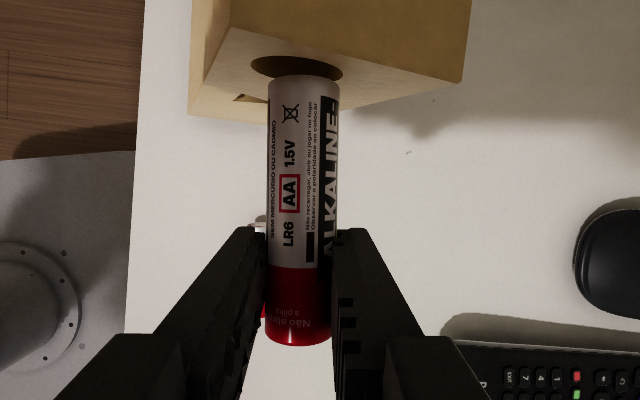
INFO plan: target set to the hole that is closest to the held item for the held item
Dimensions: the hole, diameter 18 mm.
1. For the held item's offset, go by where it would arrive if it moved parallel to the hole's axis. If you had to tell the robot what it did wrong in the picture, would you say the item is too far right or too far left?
I'd say it's too far right.
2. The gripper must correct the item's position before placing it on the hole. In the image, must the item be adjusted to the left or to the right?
To the left
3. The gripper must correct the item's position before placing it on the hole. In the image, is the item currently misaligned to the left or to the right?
To the right
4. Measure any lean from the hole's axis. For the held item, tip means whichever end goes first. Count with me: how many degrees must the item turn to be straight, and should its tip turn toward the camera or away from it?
5 degrees, toward the camera.
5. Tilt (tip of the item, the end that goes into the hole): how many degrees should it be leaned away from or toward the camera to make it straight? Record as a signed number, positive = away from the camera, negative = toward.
-5°
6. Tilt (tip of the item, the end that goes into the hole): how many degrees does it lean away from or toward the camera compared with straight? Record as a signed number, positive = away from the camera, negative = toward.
5°
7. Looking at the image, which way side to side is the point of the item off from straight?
Left
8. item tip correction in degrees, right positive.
4
